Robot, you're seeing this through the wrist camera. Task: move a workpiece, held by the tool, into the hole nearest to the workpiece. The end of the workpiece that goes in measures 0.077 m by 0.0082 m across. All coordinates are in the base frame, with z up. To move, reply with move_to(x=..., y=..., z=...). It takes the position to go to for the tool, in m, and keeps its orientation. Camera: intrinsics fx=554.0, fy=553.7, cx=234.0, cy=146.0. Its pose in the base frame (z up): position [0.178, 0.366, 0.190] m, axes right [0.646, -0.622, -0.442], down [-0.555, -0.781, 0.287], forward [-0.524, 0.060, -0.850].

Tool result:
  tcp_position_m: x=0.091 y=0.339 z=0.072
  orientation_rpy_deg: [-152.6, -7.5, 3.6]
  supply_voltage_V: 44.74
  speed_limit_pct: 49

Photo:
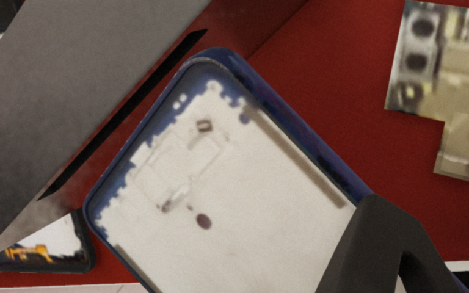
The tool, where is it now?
x=0.091 y=0.339 z=0.072
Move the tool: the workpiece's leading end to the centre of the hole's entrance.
move_to(x=0.084, y=0.346, z=0.069)
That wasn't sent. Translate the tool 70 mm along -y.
move_to(x=0.091, y=0.269, z=0.072)
